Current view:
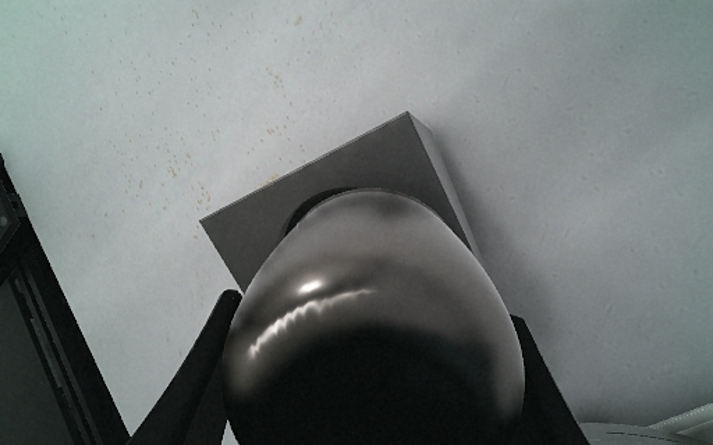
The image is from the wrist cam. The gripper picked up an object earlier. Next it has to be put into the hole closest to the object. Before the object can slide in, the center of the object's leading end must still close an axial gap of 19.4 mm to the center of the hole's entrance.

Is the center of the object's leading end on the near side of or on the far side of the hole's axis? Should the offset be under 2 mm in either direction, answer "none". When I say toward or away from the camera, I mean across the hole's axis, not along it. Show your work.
Leading end at (371, 274), hole at (353, 267)
Gap along the axis ≈ 19.4 mm
Pushed straight in, it lands at (375, 257)
Its miss has a component of 16.9 px to the near side
Scale that way ≈ 2.07 px/mm
Offset = 16.9 / 2.07 = 8.2 mm
Answer: Near side
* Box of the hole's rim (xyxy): [274, 187, 436, 338]
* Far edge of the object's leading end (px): (347, 347)
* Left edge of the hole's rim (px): (276, 243)
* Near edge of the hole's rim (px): (376, 190)
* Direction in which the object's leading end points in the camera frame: [0.04, -0.30, 0.95]
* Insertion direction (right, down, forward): [0.14, -0.27, 0.95]
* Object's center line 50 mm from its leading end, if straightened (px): (352, 352)
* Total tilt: 6°
